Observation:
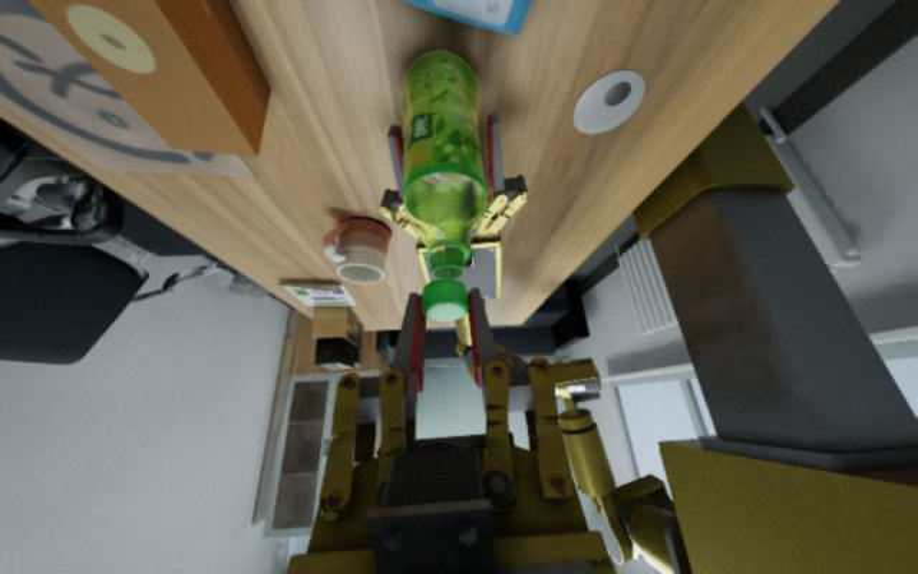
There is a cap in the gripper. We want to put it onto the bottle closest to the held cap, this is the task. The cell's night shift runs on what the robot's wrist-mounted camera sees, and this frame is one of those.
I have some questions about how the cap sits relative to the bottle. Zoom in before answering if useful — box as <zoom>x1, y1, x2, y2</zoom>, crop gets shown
<zoom>370, 220, 520, 370</zoom>
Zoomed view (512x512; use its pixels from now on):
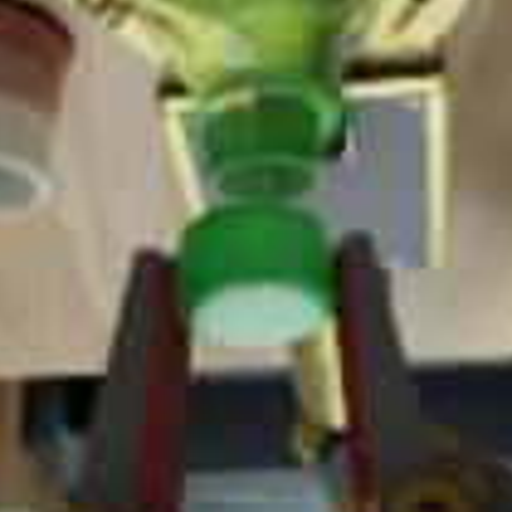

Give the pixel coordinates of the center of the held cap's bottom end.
[253, 238]

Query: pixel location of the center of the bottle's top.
[266, 182]

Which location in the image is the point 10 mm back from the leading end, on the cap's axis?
[255, 284]

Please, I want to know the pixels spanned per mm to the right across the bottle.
5.0

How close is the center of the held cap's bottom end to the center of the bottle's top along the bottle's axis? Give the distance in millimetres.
13.4 mm

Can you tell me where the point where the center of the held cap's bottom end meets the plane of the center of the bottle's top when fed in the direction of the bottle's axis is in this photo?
[251, 176]

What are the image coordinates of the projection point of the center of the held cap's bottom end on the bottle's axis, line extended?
[269, 244]

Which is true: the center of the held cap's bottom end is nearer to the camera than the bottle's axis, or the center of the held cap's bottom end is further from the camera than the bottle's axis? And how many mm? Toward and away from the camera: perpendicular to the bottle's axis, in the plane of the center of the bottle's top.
Can't tell exactly from this view: probably between 5.0 mm nearer and 5.0 mm further. A closer look or another angle would help.

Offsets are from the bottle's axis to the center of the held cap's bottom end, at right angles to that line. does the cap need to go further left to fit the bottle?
no

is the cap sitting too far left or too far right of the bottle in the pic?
too far left

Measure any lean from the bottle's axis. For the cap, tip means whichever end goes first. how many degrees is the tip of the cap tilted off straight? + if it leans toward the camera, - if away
-9°

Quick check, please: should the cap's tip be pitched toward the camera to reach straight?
Yes
